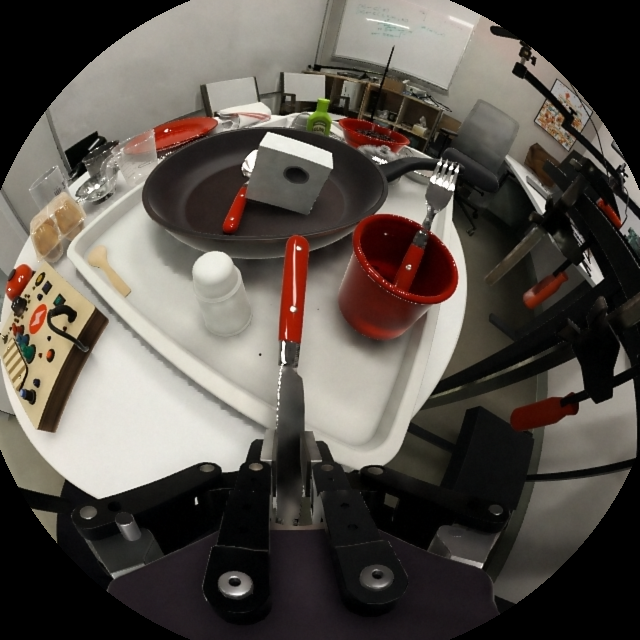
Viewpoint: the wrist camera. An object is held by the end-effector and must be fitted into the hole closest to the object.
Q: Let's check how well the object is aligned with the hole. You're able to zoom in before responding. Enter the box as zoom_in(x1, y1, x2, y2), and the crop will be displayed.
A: zoom_in(240, 150, 410, 320)
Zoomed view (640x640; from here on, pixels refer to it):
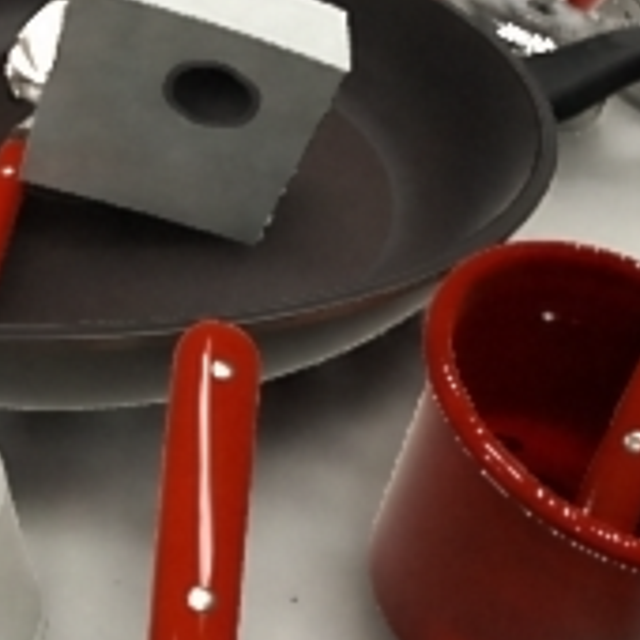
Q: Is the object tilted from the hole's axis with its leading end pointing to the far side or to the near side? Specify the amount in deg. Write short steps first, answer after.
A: Leading end at (220, 329)
50 mm back along its center line: (202, 528)
If it were straight, that would be at (202, 522)
The difference has a component of 5.8 px to the far side
At about 3.27 px/mm, that's 5.8 / 3.27 = 1.8 mm
Its back end leans asin(1.8 / 50) = 2° that way, so its leading end points to the near side
Answer: 2° to the near side
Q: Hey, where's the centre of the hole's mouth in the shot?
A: (211, 94)
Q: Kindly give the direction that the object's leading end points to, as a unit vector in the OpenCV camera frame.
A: [0.01, -0.90, 0.44]
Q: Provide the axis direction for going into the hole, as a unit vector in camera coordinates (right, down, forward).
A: [0.01, -0.88, 0.47]
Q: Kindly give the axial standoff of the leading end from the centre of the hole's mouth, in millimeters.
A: 104.9
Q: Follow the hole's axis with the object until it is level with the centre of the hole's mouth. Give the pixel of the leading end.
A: (247, 99)
